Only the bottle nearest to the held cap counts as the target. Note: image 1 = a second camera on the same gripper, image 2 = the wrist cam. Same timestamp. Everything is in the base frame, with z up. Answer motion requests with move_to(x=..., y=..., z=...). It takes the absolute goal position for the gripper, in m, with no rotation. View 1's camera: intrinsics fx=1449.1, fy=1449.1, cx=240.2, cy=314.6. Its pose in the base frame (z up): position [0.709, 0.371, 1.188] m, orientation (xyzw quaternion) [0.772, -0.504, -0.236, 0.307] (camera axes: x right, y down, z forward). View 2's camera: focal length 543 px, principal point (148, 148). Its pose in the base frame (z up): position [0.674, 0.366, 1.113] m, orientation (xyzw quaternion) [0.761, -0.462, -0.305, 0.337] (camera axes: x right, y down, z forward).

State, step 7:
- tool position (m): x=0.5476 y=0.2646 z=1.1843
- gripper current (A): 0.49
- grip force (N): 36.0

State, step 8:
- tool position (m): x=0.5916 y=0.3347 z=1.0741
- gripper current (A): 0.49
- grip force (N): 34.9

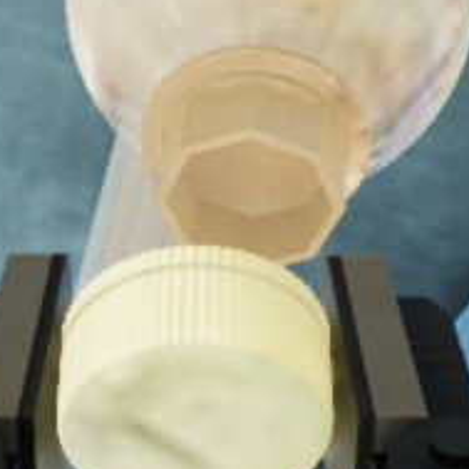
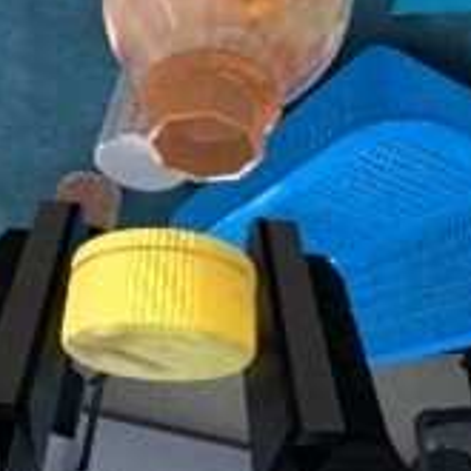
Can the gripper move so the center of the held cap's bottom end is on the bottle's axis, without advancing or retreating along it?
move_to(x=0.5878, y=0.3283, z=1.0741)

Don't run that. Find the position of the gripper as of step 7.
x=0.5476 y=0.2646 z=1.1843

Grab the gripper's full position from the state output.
x=0.5916 y=0.3347 z=1.0741
